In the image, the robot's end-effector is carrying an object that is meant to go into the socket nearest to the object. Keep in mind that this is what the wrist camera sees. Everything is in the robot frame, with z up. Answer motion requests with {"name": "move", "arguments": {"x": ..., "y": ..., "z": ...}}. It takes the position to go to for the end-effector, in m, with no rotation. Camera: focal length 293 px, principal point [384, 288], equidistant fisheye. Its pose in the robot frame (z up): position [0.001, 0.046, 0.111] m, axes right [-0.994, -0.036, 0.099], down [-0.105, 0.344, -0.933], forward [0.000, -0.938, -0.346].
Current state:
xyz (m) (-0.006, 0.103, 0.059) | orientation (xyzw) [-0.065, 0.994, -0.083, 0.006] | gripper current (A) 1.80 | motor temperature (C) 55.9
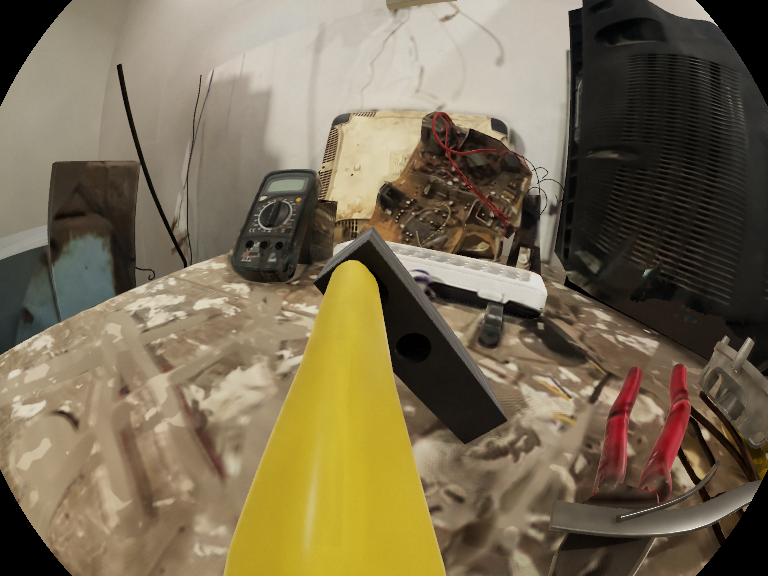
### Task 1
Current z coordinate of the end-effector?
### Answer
0.059
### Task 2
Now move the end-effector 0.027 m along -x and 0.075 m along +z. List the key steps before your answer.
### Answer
Now at (-0.006, 0.103, 0.059)
Move by (-0.027, 0.000, 0.075)
x: -0.006 - 0.027 = -0.033
y: 0.103 + 0.000 = 0.103
z: 0.059 + 0.075 = 0.134
=> {"name": "move", "arguments": {"x": -0.033, "y": 0.103, "z": 0.134}}
